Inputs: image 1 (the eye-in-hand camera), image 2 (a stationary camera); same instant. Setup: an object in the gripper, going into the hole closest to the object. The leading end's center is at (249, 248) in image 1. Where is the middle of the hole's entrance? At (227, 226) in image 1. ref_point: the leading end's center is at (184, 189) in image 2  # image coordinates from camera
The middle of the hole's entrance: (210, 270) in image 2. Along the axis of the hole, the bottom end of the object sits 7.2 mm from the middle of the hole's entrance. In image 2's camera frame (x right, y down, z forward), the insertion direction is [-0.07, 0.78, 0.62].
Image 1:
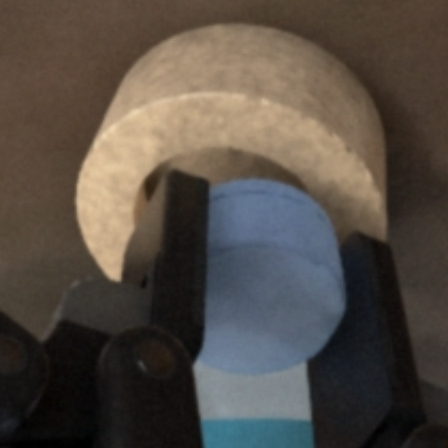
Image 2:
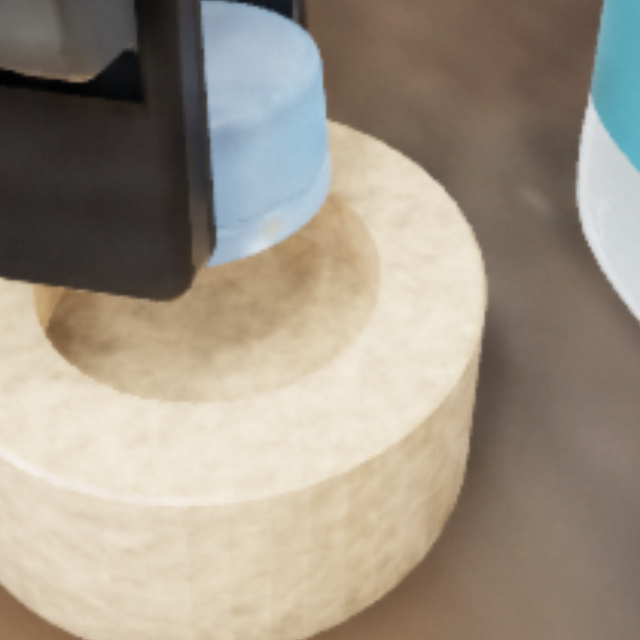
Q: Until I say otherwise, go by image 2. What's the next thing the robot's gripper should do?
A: Swing the object's tail end 3° right and 10° closer to the camera, pivoting on its leading end. Move the object 2 mm right and 5 mm closer to the camera. Then slide it straight in.
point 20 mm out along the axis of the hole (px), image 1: (210, 305)
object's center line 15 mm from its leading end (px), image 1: (254, 308)
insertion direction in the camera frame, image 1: [0.15, -0.46, 0.87]
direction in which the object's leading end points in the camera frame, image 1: [-0.02, -0.43, 0.90]
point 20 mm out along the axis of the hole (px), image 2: (202, 122)
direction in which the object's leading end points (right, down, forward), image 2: [0.01, 0.87, 0.49]
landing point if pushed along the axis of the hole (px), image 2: (188, 239)
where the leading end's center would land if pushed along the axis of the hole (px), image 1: (254, 221)

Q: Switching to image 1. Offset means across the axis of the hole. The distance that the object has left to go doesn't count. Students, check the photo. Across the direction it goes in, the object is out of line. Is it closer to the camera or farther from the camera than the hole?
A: Closer

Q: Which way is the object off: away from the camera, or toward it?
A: toward
